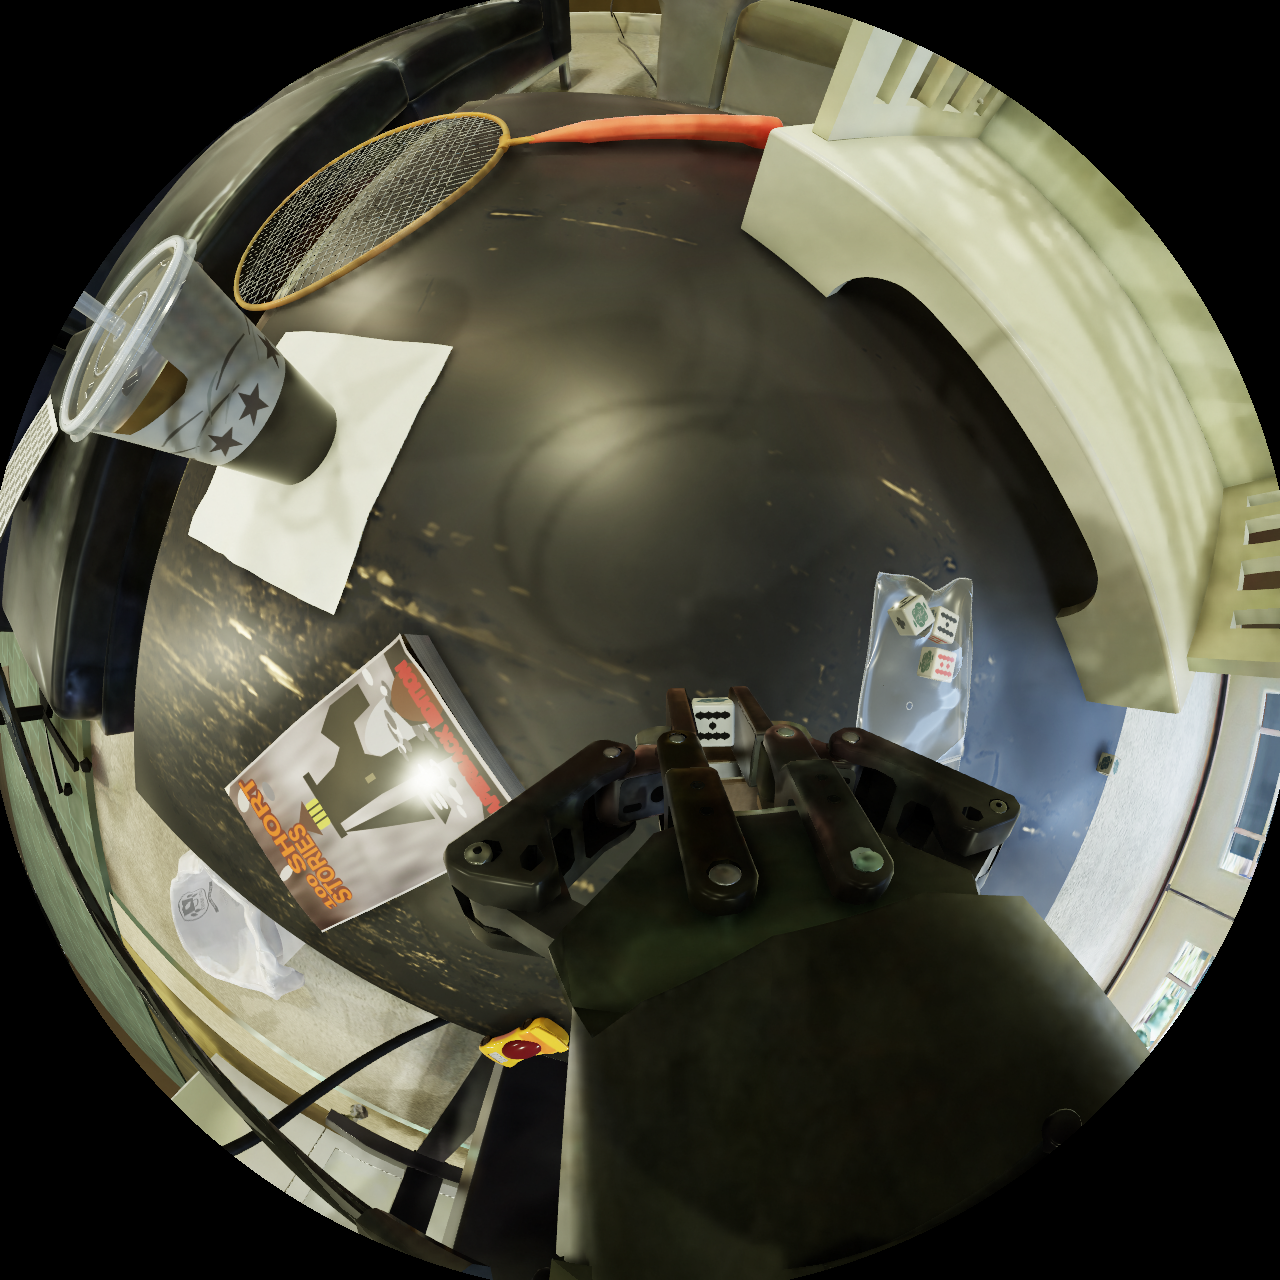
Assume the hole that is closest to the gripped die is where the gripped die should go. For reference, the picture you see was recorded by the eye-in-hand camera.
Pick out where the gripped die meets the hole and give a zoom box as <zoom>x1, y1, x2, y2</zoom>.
<zoom>660, 690, 780, 810</zoom>
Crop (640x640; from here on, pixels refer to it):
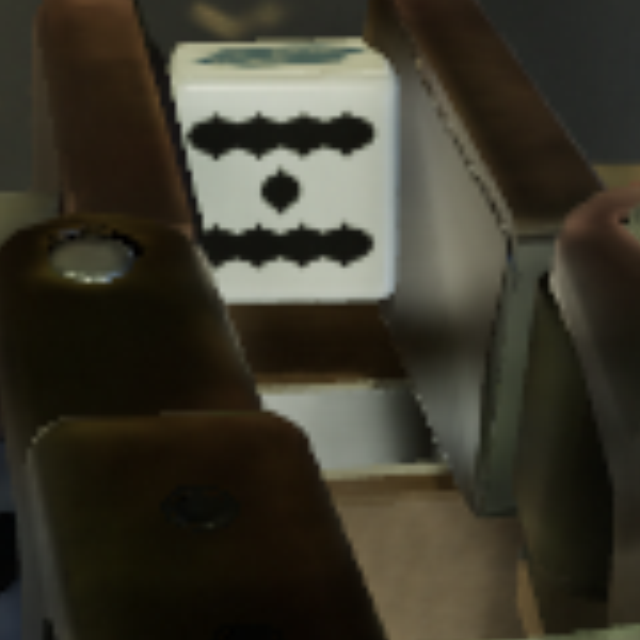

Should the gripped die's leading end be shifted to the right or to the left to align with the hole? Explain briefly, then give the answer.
Leading end at (279,277), hole at (342,427)
Gap along the axis ≈ 9.9 mm
Pushed straight in, it lands at (277,412)
Its miss has a component of 64.9 px to the left
Scale that way ≈ 14.31 px/mm
Offset = 64.9 / 14.31 = 4.5 mm
So: Right

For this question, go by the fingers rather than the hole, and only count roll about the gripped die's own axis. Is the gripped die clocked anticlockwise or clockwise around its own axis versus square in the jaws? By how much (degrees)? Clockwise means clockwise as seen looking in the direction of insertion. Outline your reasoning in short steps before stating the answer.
Across its leading end, its midline runs from (167,278) to (390,276)
Square in the fingers, that would run from (168,283) to (388,271)
So it's rolled about 10° clockwise
So: Clockwise, 10 degrees

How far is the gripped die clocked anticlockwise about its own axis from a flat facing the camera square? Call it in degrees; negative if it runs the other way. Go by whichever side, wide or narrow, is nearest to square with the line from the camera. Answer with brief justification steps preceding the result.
Across its leading end, its midline runs from (167,278) to (390,276)
Square to the camera, that would run from (167,278) to (390,276)
So it's rolled about 0°
So: 0

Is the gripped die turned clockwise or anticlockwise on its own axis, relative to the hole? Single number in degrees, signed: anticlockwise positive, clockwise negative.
-8

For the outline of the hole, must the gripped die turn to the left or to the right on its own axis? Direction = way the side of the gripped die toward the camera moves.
Right

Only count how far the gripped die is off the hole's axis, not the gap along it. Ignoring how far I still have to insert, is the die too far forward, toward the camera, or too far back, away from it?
It's too far back.

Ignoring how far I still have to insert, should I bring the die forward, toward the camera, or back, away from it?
I should bring it forward.

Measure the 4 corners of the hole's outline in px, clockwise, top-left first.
(199,396), (439,385), (498,459), (232,474)

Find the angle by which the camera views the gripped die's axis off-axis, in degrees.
76 degrees

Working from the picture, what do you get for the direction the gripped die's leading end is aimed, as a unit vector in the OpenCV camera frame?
[0.03, 1.00, 0.01]

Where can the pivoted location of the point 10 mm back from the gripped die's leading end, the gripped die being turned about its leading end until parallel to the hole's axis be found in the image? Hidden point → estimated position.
(279,137)
